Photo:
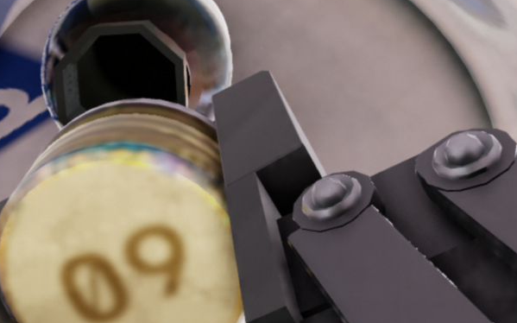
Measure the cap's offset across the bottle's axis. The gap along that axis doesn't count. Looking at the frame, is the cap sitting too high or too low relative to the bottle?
Too low
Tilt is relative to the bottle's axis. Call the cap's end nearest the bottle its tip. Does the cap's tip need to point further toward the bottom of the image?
Yes
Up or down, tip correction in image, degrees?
Down 7°
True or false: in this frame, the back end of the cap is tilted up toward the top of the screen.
False
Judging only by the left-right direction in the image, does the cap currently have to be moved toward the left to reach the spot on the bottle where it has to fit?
Yes
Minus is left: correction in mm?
-6 mm
